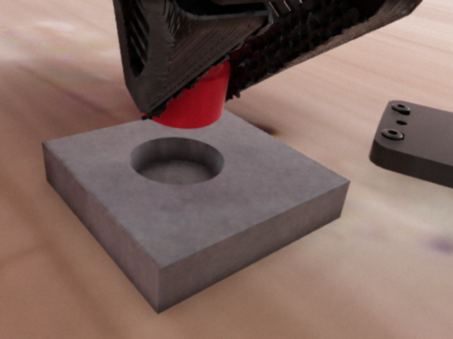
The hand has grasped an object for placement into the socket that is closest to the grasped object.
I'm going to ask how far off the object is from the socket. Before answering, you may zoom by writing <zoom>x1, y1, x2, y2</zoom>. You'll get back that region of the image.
<zoom>80, 60, 240, 220</zoom>
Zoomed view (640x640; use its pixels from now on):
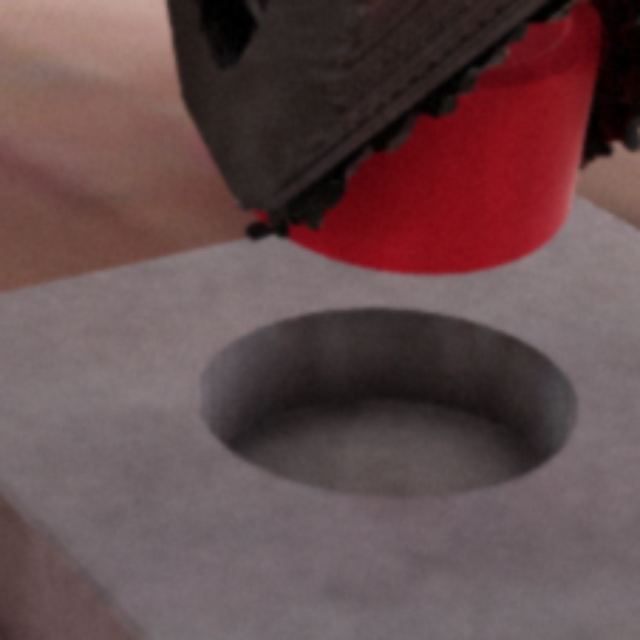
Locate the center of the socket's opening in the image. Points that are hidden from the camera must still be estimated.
[390, 394]
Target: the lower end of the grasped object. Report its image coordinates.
[402, 178]
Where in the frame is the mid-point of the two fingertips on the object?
[390, 131]
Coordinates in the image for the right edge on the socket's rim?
[578, 404]
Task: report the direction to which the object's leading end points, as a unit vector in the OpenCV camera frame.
[-0.17, 0.76, 0.63]
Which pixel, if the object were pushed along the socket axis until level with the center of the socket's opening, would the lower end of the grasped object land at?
[392, 391]
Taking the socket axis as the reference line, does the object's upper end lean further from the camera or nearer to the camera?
Nearer
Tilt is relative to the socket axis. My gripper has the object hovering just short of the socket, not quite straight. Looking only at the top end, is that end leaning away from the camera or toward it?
Toward the camera.
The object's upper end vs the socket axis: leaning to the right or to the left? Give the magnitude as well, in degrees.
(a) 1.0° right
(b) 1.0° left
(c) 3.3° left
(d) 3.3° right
d
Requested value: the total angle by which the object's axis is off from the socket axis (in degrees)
9.6
